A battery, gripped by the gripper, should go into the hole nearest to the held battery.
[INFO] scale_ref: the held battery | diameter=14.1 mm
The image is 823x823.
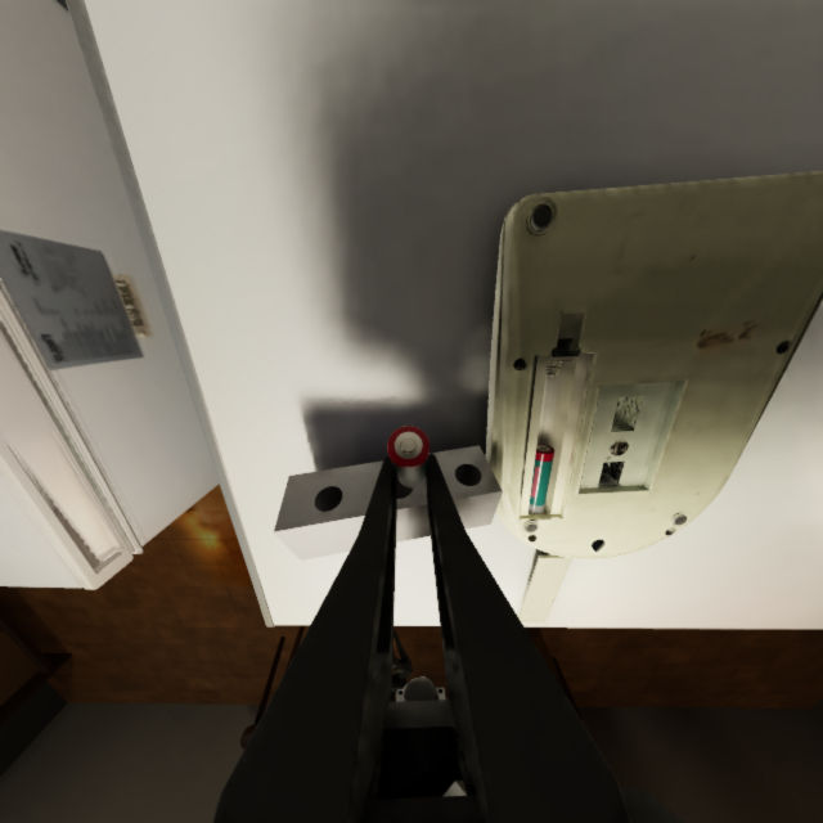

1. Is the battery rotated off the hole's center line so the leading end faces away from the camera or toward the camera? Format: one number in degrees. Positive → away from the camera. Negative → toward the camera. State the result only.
+24

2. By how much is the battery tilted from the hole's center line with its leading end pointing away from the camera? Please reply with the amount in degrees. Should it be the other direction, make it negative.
+24

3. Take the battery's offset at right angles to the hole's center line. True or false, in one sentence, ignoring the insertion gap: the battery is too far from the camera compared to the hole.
False, it is not too far from the camera.

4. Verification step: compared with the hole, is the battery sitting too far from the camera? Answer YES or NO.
NO

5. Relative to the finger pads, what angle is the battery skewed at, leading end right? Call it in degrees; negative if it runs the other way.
0
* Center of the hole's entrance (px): [400, 486]
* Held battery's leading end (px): [411, 473]
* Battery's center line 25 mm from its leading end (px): [410, 462]
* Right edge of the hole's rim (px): [413, 484]
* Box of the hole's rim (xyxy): [386, 474, 413, 498]
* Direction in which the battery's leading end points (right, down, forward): [0.02, 0.43, 0.90]
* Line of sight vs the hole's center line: 33 degrees
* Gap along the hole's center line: 20.7 mm
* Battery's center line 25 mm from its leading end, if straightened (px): [408, 440]
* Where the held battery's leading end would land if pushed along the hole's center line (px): [413, 495]
